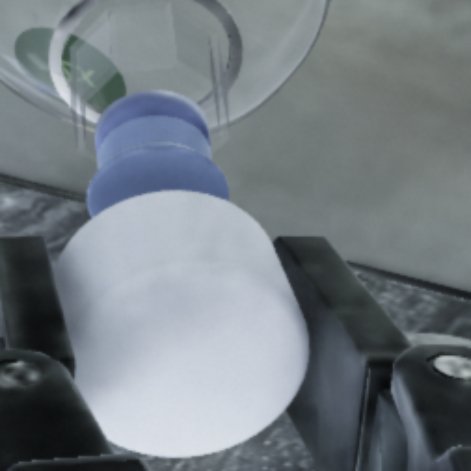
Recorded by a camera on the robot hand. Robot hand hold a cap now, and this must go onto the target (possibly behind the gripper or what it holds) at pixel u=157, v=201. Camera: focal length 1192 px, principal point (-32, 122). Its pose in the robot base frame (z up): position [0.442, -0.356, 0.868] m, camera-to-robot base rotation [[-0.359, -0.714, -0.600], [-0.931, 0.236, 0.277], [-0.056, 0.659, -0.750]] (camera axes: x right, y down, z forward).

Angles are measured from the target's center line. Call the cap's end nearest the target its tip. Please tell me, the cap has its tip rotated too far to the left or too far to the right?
Too far to the left.
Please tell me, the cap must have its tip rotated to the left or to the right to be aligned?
To the right.
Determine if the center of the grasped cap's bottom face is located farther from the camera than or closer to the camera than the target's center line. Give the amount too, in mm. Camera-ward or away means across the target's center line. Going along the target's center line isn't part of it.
Farther, 4.0 mm
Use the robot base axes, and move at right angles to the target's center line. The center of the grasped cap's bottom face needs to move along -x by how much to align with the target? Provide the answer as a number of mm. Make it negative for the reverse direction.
-3.9
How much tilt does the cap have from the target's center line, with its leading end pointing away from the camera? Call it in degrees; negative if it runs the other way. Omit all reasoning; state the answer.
13
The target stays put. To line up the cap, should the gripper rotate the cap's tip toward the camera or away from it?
Rotate the tip 13° toward the camera.
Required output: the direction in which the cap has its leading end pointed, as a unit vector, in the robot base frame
[-0.19, 0.17, -0.97]
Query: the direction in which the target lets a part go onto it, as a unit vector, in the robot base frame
[0.00, 0.00, -1.00]
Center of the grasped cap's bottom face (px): (164, 287)
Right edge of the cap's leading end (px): (278, 271)
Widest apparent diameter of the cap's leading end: 230 px
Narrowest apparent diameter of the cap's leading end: 184 px
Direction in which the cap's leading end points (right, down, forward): [-0.03, -0.46, 0.89]
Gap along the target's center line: 12.9 mm
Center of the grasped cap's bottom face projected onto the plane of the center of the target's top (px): (158, 221)
